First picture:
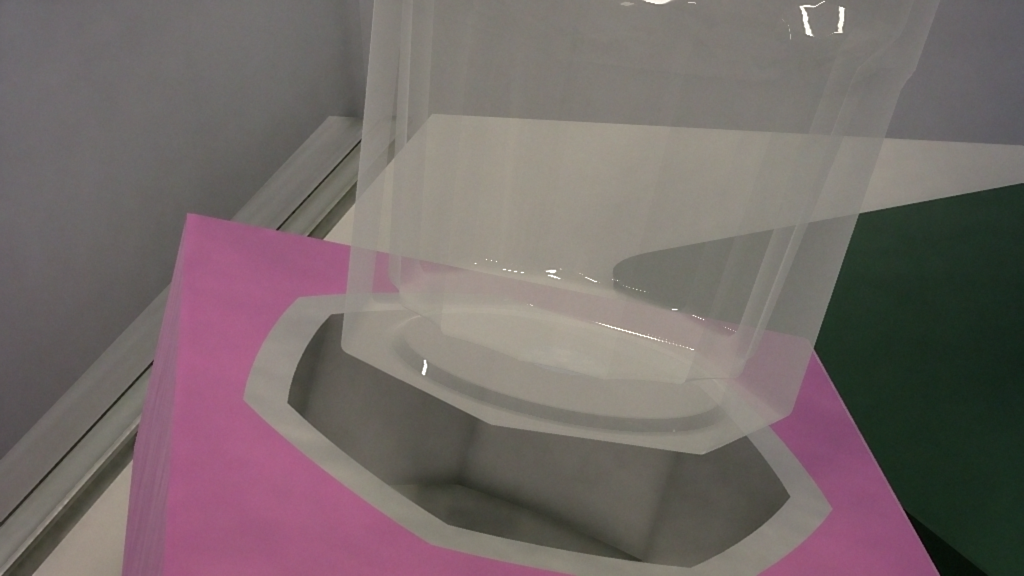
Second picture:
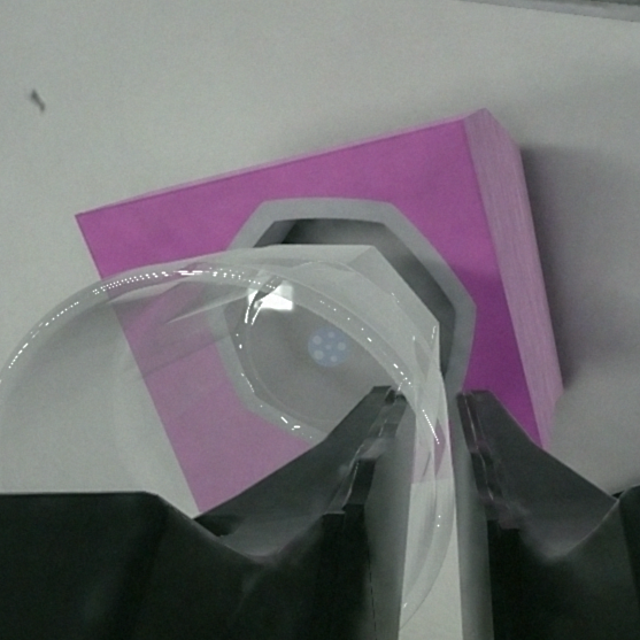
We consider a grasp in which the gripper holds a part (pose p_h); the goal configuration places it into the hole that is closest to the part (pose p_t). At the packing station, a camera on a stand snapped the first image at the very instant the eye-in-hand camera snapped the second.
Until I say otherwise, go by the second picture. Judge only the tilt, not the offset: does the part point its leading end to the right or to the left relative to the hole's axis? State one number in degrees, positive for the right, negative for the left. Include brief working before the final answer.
Leading end at (329,345)
50 mm back along its center line: (281,410)
If it were straight, that would be at (256,425)
The difference has a component of 26.2 px to the right
At about 4.09 px/mm, that's 26.2 / 4.09 = 6.4 mm
Its back end leans asin(6.4 / 50) = 7° that way, so its leading end points to the left
Answer: -7

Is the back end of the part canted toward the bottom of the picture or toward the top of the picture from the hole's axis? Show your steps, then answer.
Leading end at (329,345)
50 mm back along its center line: (281,410)
If it were straight, that would be at (256,425)
The difference has a component of 15.8 px toward the top of the picture
At about 3.87 px/mm, that's 15.8 / 3.87 = 4.1 mm
Its back end leans asin(4.1 / 50) = 5° that way, so its leading end points toward the bottom of the picture
Answer: up

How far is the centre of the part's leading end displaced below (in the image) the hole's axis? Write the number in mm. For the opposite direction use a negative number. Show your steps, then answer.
Leading end at (329,345), hole at (338,331)
Gap along the axis ≈ 8.9 mm
Pushed straight in, it lands at (339,334)
Its miss has a component of 2.8 px toward the bottom of the picture
Scale that way ≈ 3.03 px/mm
Offset = 2.8 / 3.03 = 0.9 mm
Answer: 0.9
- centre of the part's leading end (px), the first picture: (560,369)
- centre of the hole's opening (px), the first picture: (538,422)
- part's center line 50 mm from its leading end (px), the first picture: (633,28)
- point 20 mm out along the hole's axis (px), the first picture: (575,300)
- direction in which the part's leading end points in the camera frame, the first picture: [-0.19, 0.95, 0.25]
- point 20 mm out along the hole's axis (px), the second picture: (314,357)
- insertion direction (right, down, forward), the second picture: [0.15, -0.34, 0.93]
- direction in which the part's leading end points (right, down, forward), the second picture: [0.02, -0.27, 0.96]
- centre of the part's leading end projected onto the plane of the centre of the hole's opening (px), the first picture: (544,423)

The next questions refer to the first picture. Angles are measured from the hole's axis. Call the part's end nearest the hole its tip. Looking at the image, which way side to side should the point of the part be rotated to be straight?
Left

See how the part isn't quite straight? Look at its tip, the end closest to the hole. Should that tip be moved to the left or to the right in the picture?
Left
